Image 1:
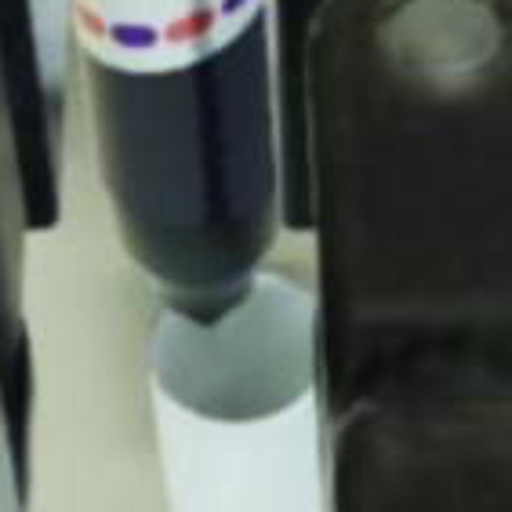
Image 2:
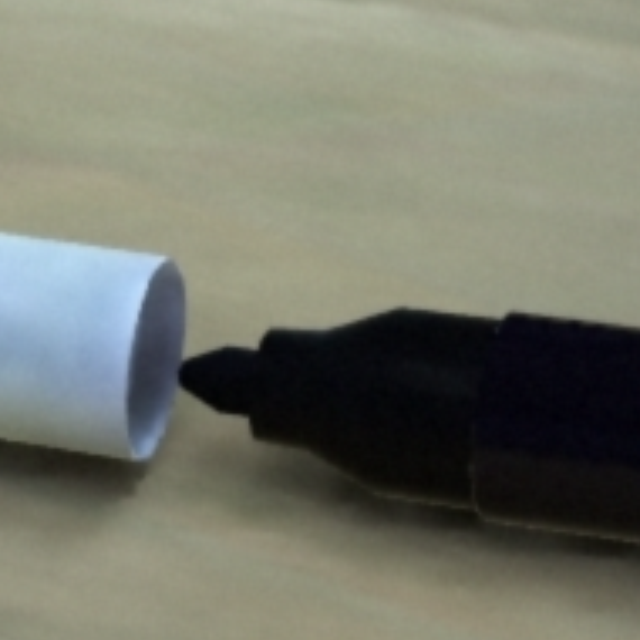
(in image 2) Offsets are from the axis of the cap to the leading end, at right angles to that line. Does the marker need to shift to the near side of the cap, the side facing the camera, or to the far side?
near
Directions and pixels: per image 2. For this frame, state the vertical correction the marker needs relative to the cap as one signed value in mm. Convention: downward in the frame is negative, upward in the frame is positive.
+0.7 mm
